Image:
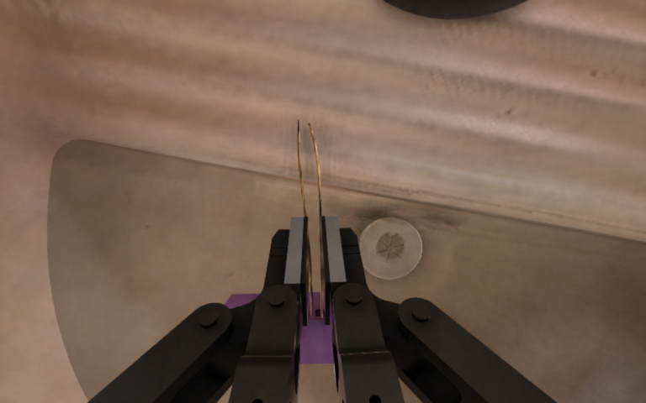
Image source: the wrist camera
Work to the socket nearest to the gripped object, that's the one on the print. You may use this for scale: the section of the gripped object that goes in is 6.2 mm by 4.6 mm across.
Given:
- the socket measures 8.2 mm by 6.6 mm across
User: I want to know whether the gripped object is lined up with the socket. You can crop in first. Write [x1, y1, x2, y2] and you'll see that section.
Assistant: [260, 230, 380, 350]
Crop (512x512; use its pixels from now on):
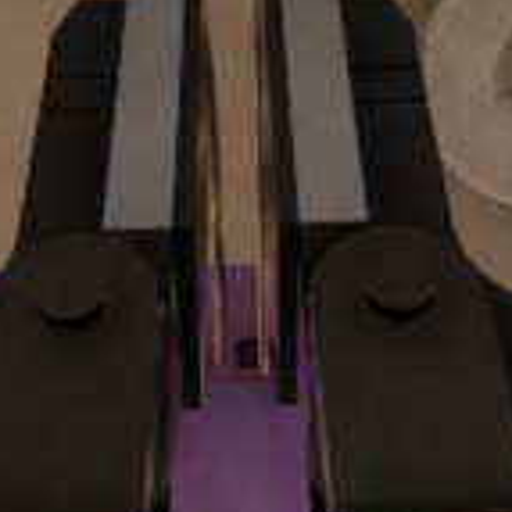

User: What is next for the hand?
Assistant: Move the gripped object 2.9 mm right and 4.5 mm away from the camera. Then push it straight in.

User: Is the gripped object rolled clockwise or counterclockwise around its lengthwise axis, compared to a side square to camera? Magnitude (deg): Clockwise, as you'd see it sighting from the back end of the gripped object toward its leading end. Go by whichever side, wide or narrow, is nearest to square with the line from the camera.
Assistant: Unclear from this view: somewhere between 27° clockwise and 2° counterclockwise. A closer look or another angle would help.

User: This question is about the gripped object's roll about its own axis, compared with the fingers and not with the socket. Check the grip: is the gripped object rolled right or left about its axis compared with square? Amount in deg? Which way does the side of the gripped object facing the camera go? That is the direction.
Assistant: Hard to tell from this view: somewhere between 9° left and 19° right. I'd look again from closer, or from another side.

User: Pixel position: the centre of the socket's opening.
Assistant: (269, 352)

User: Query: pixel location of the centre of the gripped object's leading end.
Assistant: (242, 366)

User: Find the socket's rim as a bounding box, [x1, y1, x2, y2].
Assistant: [232, 337, 308, 368]

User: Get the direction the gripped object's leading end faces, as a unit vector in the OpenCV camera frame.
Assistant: [0.05, 0.99, 0.13]

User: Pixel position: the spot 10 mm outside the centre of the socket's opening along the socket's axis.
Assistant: (266, 264)

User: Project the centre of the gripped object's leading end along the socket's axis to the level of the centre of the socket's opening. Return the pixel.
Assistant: (242, 374)

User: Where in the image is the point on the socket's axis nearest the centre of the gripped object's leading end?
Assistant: (269, 344)
